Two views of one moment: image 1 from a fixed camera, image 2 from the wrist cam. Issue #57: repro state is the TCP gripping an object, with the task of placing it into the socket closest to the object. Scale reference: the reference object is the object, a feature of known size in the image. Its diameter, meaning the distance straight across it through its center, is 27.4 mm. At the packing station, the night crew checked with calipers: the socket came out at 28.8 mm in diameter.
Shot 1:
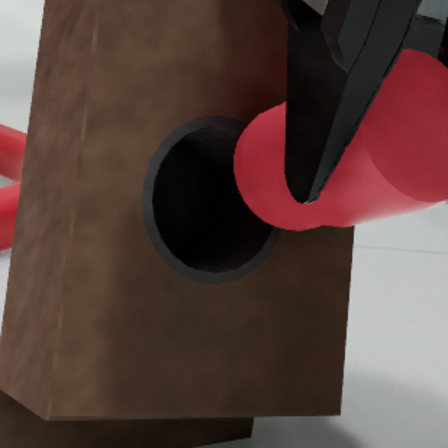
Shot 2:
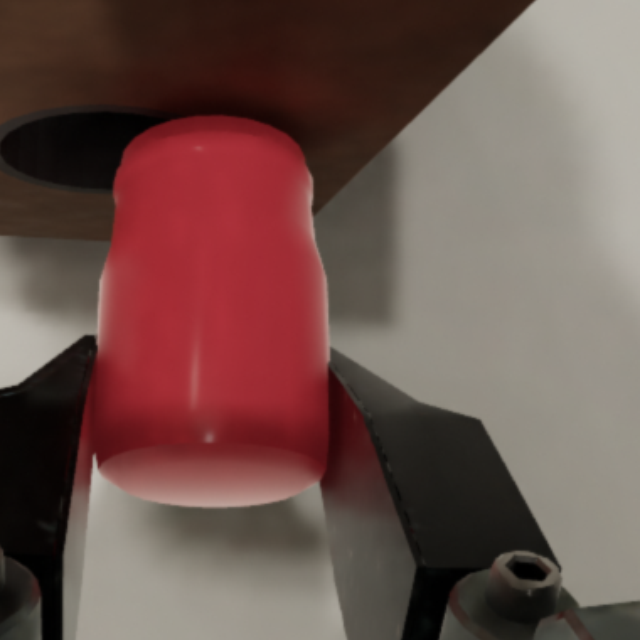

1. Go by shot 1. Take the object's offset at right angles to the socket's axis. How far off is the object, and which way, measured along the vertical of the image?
5.8 mm toward the top

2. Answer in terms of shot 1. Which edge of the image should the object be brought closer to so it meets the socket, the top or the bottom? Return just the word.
bottom

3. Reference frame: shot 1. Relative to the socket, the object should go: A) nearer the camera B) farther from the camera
A

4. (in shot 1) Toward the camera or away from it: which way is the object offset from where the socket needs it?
Away

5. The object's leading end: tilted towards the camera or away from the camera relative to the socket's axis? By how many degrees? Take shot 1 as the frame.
away, 1°

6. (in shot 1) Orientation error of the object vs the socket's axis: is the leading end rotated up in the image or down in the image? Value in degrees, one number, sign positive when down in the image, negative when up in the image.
10

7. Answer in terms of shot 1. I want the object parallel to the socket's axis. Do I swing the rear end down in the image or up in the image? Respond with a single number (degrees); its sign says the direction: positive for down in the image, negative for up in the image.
10

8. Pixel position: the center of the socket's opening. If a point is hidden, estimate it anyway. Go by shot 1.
(217, 199)

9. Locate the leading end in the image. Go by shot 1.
(283, 170)

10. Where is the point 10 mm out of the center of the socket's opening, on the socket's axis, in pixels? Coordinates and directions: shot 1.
(245, 200)

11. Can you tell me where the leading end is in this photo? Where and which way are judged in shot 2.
(213, 165)

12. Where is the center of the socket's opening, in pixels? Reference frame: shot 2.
(107, 154)

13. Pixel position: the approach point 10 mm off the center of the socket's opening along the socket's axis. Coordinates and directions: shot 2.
(105, 225)

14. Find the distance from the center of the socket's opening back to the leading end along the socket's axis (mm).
3.3 mm

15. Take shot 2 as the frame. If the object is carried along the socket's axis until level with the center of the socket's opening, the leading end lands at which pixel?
(213, 142)

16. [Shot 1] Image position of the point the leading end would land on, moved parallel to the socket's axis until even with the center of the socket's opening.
(274, 170)
